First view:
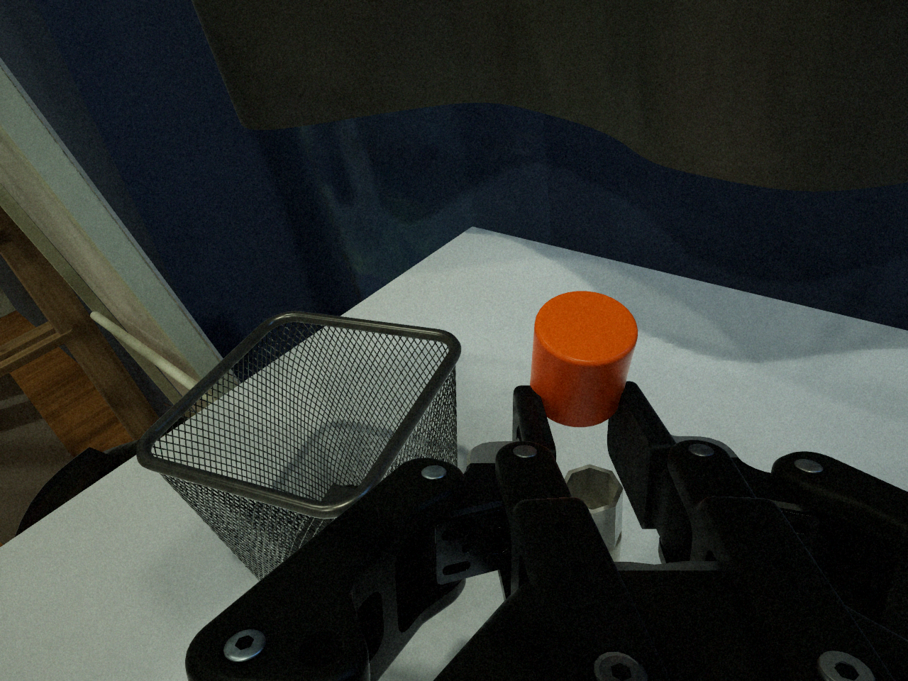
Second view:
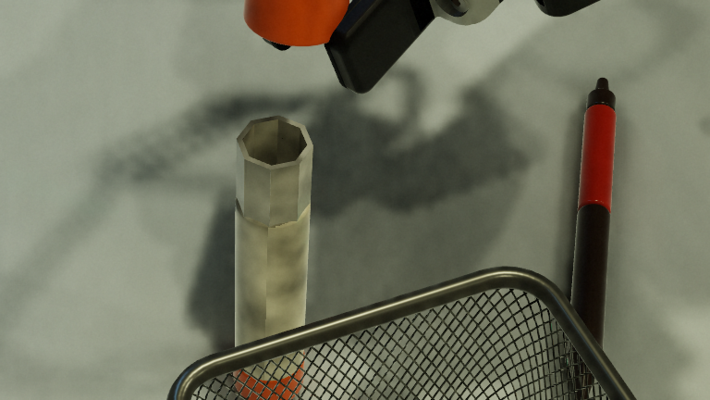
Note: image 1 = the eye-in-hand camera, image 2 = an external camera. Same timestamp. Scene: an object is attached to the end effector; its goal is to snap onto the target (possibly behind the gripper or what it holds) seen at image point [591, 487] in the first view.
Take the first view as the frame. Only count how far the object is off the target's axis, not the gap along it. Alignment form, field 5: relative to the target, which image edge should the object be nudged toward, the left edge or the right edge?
Right edge

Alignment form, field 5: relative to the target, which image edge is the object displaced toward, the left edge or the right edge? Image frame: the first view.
Left edge

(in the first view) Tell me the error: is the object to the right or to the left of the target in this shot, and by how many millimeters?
To the left, 4 millimeters

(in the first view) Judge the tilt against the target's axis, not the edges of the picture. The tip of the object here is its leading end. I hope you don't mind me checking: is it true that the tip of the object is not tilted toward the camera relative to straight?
Yes

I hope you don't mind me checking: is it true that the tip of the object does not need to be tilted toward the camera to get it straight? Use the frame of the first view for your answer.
No

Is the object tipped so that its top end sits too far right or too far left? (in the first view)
right

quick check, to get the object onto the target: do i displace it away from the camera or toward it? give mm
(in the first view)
away from the camera, 2 mm
